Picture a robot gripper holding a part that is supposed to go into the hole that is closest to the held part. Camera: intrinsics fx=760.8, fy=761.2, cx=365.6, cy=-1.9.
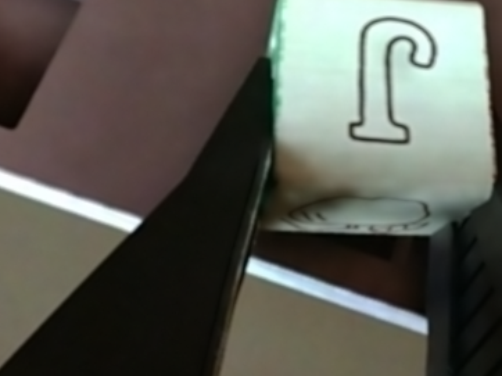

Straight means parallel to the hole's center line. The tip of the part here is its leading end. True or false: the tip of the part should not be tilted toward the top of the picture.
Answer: False

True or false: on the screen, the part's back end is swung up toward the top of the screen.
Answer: True

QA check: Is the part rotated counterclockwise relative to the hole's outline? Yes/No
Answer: Yes

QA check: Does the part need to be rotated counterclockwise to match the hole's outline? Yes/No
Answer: No

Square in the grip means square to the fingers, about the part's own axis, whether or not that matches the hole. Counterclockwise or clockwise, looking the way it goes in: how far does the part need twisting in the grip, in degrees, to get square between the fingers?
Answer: clockwise, 7 degrees

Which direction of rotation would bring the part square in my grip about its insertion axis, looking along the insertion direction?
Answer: Clockwise

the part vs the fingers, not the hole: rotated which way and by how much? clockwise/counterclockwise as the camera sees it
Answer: counterclockwise, 7°

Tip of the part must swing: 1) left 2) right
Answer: 2
